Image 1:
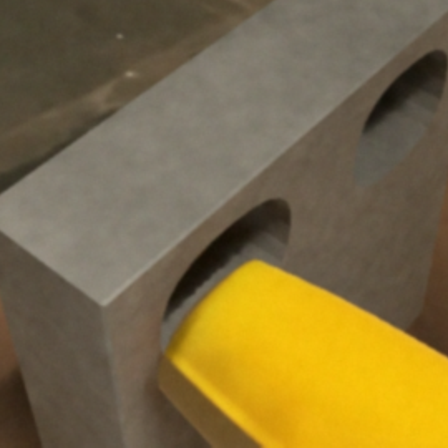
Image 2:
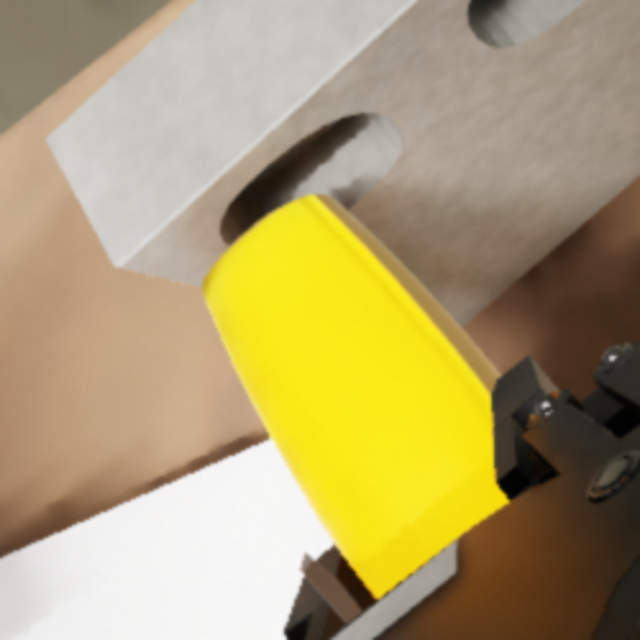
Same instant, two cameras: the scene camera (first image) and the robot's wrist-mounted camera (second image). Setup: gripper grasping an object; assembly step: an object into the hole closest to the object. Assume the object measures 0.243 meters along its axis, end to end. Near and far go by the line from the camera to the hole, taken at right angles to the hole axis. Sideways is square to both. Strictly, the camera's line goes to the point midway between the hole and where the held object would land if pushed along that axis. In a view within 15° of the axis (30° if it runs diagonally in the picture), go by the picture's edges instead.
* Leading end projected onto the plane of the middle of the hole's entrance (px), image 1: [185, 306]
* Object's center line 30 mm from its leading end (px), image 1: [355, 428]
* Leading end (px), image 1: [198, 315]
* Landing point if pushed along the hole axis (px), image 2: [254, 222]
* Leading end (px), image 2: [262, 235]
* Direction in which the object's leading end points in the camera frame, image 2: [-0.61, -0.71, 0.35]
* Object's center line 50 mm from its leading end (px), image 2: [446, 494]

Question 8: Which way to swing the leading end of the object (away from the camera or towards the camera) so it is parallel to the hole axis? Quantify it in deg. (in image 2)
Away, 3.6°

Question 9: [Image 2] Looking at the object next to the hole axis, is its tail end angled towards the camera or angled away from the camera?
Away
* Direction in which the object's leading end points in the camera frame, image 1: [-0.80, -0.48, 0.35]

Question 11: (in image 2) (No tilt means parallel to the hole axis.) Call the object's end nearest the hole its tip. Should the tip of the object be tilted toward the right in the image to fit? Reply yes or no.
yes

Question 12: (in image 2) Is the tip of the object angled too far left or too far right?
Too far left
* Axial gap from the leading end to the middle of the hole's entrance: 2.6 mm
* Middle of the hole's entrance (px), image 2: [314, 185]
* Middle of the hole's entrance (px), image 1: [229, 280]
